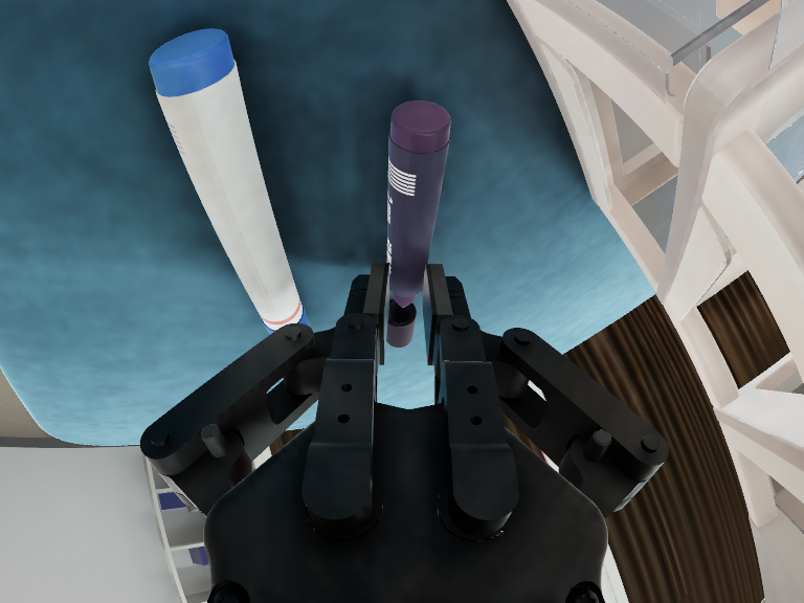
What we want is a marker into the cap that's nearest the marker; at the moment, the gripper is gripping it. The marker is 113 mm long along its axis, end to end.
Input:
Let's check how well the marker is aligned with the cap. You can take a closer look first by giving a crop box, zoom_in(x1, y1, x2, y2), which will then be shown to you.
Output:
zoom_in(350, 260, 460, 370)
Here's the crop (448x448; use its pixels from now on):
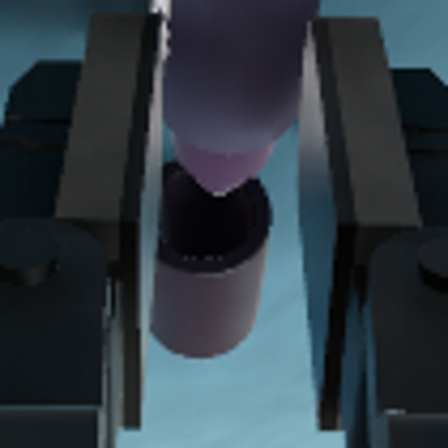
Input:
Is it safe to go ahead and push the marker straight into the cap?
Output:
Yes. It's lined up and straight, so push it straight in.
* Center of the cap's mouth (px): (203,212)
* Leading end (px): (217,190)
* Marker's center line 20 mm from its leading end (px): (225,112)
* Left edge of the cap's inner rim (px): (154,210)
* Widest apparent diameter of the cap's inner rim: 98 px
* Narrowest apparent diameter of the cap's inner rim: 88 px
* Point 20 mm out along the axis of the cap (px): (207,138)
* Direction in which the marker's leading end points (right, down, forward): [-0.04, 0.45, 0.89]
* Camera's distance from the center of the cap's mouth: 19.7 cm
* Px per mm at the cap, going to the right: 7.8
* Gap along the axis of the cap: 7.5 mm
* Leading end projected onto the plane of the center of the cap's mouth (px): (216,216)
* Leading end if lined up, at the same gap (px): (205,186)
